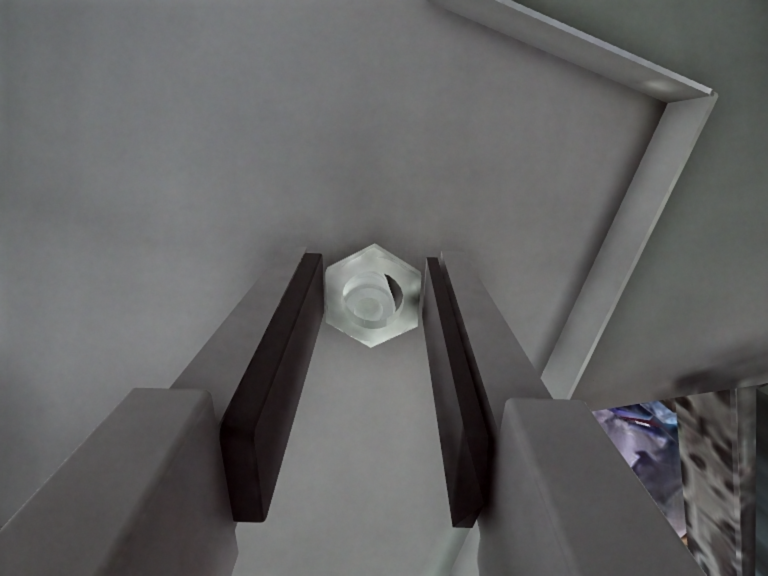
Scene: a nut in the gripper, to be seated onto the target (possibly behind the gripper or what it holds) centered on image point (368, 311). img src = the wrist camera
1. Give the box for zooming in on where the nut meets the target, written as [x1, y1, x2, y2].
[240, 190, 420, 370]
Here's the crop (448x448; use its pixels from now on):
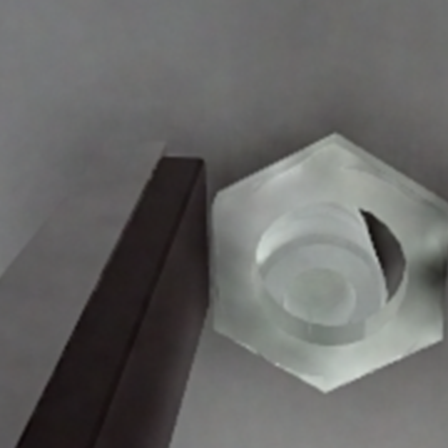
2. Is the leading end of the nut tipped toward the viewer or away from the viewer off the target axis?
toward
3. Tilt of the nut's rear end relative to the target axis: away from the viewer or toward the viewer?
away
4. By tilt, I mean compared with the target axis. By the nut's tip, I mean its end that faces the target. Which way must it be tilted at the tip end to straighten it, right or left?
left
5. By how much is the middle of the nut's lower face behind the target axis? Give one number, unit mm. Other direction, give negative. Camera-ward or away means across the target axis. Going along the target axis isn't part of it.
-5
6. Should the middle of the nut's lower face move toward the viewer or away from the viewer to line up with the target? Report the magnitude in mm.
away, 5 mm
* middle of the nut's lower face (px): x=331, y=257
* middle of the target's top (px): x=320, y=302
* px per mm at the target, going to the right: 12.5
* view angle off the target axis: 19.8 deg
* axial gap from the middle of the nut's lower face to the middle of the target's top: 3 mm
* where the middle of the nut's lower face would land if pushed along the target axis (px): x=328, y=245
